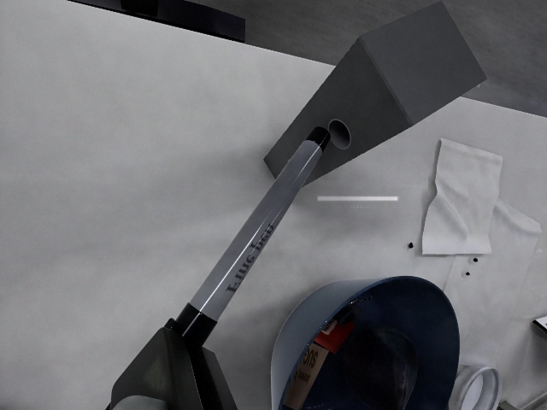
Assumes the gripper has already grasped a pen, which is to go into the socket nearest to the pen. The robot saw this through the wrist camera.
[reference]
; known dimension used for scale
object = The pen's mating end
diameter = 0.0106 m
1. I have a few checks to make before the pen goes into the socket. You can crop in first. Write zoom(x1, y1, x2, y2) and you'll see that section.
zoom(230, 70, 370, 210)
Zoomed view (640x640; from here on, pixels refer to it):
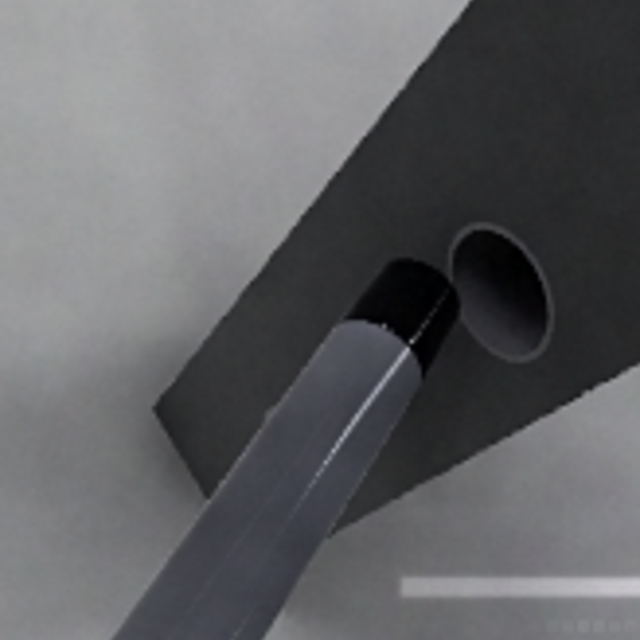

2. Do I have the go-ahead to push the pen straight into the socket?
Not yet. Tilt the pen's tail end 22° up in the image and 7° farther from the camera, pivoting on its leading end. Move the pen 4 mm down in the image and 4 mm closer to the camera. Then guide it straight in.

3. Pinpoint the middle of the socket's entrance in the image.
(498, 294)

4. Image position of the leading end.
(421, 290)

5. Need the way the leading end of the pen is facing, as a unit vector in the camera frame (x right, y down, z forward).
[0.52, -0.78, 0.35]

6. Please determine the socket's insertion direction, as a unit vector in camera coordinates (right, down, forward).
[0.81, -0.50, 0.31]

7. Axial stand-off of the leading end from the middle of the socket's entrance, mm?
4 mm

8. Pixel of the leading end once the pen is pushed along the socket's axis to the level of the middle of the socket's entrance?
(455, 271)
